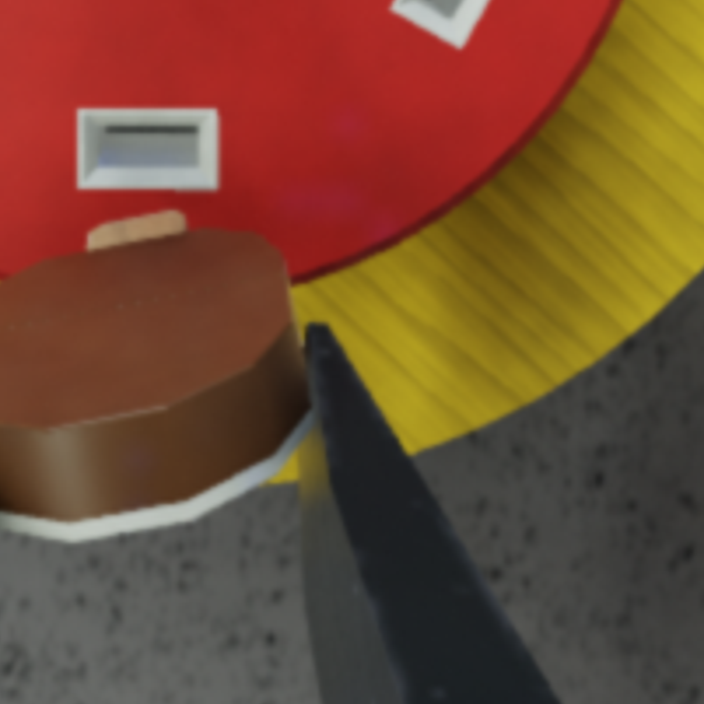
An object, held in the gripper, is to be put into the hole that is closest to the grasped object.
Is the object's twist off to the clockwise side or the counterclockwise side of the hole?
counterclockwise
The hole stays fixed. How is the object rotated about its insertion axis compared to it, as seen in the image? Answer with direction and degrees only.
counterclockwise 11.7 degrees
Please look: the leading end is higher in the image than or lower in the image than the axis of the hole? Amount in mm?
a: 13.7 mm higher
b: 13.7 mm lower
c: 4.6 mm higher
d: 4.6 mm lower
d
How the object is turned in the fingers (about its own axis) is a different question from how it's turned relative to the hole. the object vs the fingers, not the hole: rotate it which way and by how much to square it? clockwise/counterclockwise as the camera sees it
clockwise, 12.8°
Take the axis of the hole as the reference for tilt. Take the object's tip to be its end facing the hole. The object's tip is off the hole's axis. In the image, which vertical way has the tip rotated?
Up
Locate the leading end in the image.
(140, 223)
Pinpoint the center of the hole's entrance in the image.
(147, 149)
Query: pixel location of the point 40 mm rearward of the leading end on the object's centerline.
(124, 415)
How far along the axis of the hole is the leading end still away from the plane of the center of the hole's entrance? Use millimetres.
Hard to tell from nearly end-on: about 7 to 26 mm. A look from the side would settle it.
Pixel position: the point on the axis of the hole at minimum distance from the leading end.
(144, 174)
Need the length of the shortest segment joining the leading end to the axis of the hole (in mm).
4.6 mm
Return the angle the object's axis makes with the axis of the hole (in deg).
4.8°
